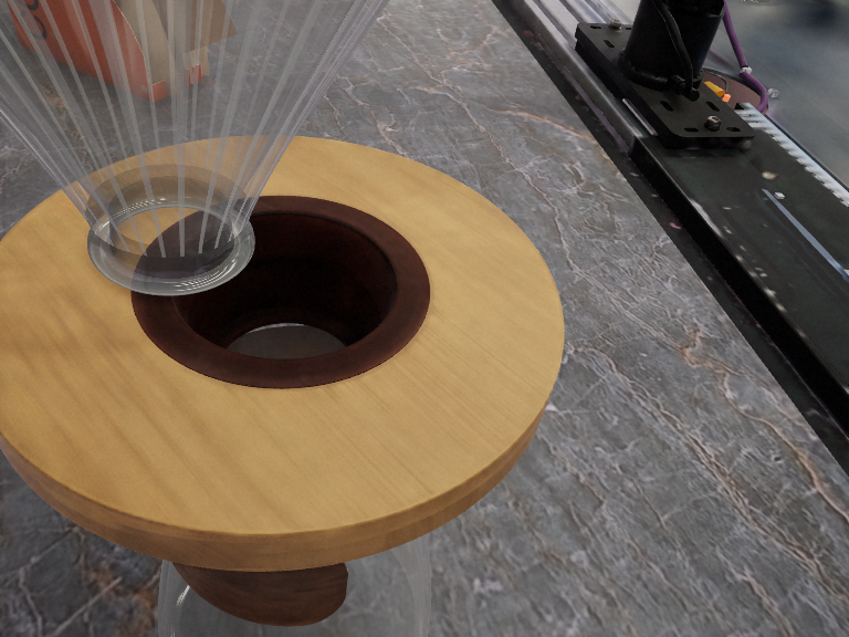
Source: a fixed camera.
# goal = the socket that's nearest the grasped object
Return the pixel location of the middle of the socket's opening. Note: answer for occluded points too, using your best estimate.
[286, 277]
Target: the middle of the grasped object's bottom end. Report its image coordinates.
[174, 245]
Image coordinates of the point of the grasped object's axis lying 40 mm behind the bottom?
[157, 67]
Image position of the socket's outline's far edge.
[275, 213]
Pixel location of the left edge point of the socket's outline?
[169, 284]
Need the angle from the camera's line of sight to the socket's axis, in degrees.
50°
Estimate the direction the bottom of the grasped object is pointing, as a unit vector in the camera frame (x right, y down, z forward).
[-0.16, 0.71, 0.68]
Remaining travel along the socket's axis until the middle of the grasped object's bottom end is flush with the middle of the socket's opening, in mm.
1.3 mm
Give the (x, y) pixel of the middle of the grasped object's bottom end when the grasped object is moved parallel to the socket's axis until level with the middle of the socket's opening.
[174, 249]
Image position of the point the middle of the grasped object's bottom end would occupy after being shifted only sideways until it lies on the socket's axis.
[286, 273]
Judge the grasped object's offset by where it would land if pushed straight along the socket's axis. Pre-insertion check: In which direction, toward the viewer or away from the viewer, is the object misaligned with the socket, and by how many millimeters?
Away from the viewer, 11.4 mm
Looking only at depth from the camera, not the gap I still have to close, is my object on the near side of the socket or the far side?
It's on the far side.
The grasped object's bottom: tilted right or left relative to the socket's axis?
left
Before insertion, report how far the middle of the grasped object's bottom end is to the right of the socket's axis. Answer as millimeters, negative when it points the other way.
-22.5
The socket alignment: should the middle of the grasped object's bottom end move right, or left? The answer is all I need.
right
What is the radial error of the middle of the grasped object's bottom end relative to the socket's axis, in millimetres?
25.2 mm
